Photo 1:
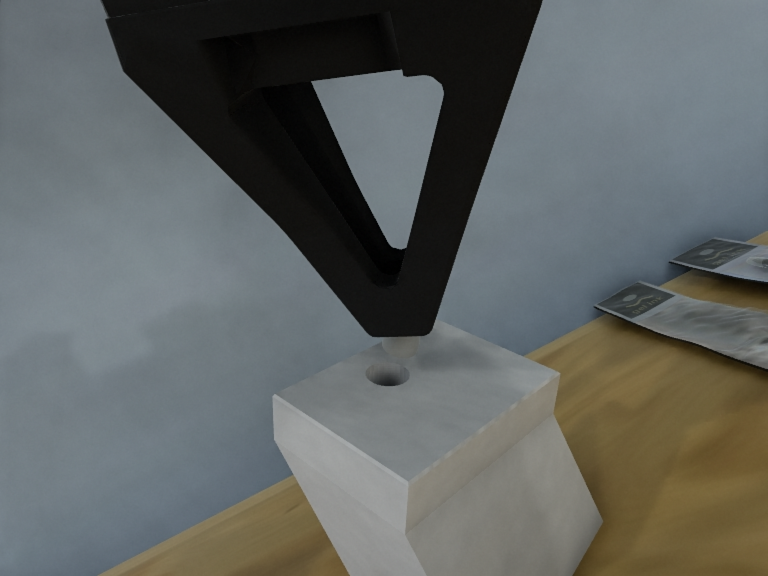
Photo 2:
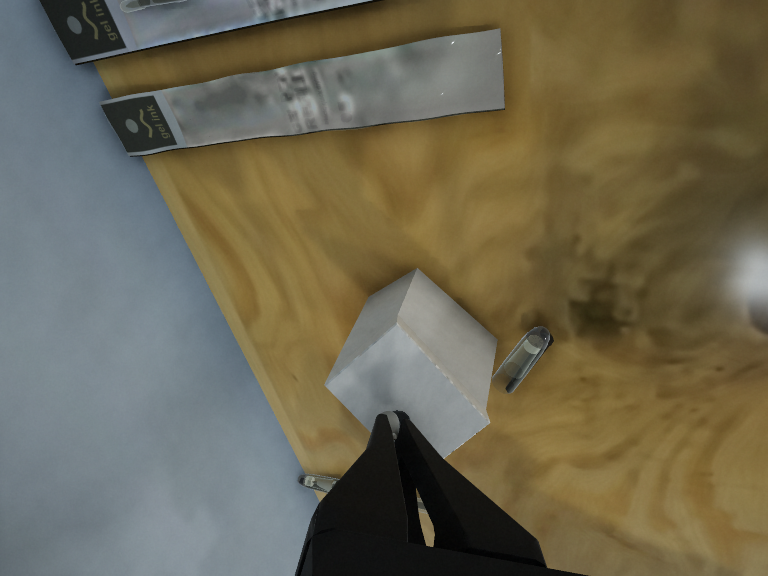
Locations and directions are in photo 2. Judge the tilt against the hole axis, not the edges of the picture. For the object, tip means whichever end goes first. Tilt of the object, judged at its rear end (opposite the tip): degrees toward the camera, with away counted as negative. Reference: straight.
8°
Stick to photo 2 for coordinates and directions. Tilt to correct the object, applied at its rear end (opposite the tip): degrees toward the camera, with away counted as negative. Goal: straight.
-8°
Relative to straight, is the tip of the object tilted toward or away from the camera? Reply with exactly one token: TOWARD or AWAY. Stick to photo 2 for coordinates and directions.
AWAY
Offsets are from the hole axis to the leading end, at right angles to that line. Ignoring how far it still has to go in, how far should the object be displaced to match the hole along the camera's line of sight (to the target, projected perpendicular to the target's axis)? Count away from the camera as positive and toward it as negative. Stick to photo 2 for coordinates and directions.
+3 mm
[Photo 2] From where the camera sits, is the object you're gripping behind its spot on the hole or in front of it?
In front
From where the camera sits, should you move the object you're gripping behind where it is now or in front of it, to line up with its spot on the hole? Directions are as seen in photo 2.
Behind
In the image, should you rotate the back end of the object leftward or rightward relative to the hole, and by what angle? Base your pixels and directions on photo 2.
Leftward, 11°
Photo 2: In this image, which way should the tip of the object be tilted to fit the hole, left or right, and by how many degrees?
Right, 11 degrees
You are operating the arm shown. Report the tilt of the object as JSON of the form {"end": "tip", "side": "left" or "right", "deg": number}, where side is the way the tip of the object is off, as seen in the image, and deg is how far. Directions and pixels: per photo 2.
{"end": "tip", "side": "left", "deg": 11}
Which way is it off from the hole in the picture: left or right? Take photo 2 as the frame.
Left
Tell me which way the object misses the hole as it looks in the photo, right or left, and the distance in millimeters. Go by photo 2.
Left, 4 millimeters
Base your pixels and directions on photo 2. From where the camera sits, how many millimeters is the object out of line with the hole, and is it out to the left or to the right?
4 mm, to the left
